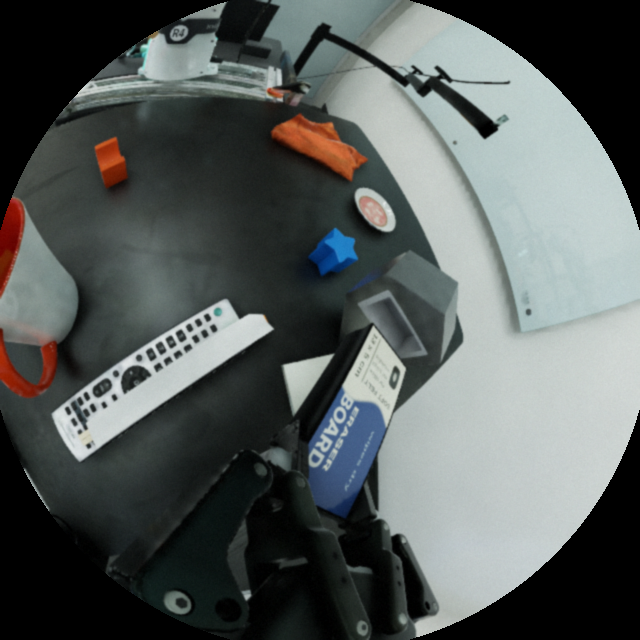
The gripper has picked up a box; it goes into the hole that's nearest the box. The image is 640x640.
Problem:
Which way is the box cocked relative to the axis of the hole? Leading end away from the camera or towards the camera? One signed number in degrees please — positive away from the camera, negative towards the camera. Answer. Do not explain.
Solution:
10
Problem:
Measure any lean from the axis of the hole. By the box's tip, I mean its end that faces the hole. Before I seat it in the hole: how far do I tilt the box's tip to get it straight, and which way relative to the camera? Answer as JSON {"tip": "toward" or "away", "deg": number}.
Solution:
{"tip": "toward", "deg": 10}
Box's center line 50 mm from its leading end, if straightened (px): [341, 396]
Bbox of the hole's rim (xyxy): [362, 296, 422, 354]
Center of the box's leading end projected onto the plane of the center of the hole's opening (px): [390, 333]
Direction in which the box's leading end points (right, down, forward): [0.45, -0.57, 0.69]
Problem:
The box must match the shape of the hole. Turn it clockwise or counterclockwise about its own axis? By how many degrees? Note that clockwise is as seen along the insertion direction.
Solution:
0°
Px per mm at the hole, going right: 1.2
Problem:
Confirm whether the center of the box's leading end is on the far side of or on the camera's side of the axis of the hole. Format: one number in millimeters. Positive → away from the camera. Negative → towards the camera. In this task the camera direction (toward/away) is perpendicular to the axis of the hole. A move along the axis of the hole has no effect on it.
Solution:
6.4
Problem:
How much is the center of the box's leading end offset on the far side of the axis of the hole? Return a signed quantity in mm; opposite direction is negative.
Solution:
6.4
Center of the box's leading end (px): [377, 351]
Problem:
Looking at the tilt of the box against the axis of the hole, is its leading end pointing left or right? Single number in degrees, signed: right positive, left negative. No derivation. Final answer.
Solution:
-10
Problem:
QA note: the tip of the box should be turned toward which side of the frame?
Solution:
Right
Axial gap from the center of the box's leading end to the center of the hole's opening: 23.6 mm
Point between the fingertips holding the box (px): [320, 454]
